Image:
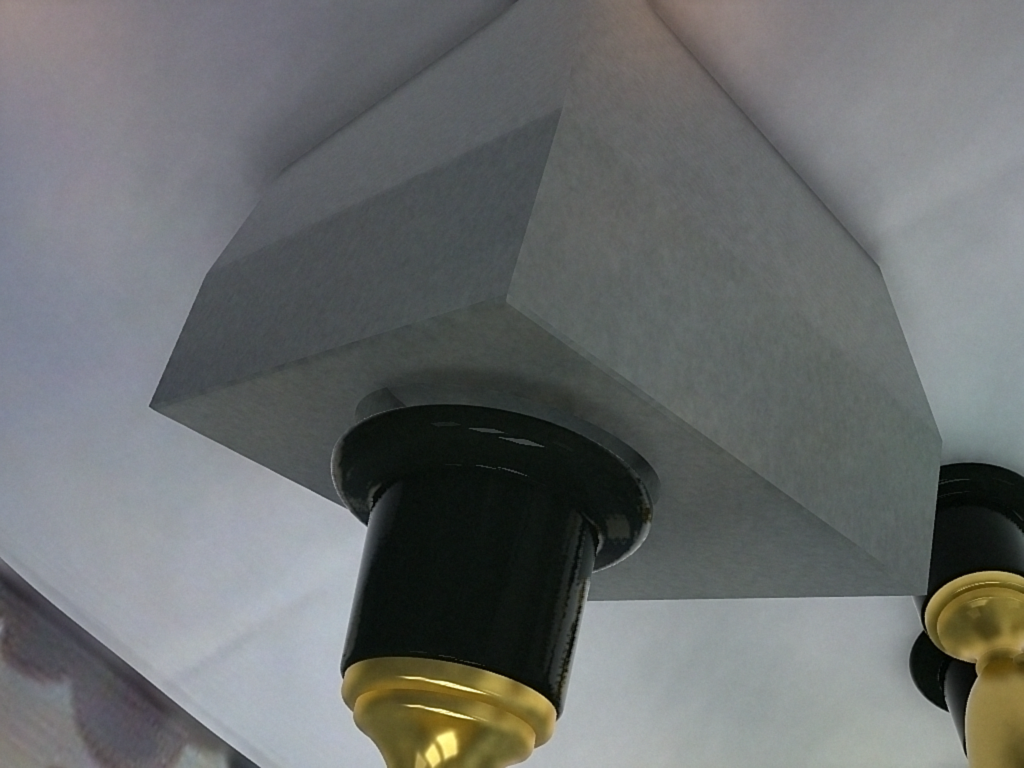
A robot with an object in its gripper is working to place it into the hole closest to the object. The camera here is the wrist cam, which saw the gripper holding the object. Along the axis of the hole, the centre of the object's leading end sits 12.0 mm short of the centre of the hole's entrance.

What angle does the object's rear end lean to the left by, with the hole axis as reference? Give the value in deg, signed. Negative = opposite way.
-4

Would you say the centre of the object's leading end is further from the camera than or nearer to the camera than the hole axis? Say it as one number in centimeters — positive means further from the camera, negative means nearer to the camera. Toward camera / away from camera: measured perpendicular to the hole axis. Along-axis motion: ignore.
-1.7

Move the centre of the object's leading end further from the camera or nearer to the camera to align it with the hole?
further

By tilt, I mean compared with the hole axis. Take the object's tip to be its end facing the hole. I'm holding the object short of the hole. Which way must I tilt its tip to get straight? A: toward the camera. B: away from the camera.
A

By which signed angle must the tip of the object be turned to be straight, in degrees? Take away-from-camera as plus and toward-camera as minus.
-8°

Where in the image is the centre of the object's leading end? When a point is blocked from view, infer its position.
(491, 492)

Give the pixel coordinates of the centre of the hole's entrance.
(505, 459)

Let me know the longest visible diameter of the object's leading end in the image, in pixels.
326 px

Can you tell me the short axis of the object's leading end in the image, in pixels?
150 px

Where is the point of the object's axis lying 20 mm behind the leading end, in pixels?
(466, 618)

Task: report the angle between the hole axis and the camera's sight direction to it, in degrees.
69 degrees

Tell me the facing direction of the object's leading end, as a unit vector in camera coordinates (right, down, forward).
[0.17, -0.83, 0.54]

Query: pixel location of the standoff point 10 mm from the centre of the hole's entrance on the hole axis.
(490, 514)

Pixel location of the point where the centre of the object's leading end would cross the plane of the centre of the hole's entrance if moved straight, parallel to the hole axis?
(511, 420)

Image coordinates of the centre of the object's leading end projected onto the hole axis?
(487, 525)

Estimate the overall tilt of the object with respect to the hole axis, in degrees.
9 degrees
